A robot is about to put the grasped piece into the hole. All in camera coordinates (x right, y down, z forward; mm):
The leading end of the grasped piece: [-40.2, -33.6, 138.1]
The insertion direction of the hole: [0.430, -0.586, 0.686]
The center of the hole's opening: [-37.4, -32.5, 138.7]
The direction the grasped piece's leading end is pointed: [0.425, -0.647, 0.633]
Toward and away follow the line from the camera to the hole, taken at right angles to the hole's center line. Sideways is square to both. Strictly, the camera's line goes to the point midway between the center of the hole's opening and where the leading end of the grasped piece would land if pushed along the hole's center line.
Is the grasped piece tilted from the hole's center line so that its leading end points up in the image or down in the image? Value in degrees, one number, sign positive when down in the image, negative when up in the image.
-4
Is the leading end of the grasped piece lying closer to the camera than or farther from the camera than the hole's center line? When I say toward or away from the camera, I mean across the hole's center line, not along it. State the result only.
farther
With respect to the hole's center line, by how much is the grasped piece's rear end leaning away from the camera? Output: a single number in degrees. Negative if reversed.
3
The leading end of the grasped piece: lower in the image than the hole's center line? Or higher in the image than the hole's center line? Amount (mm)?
higher, 2.4 mm
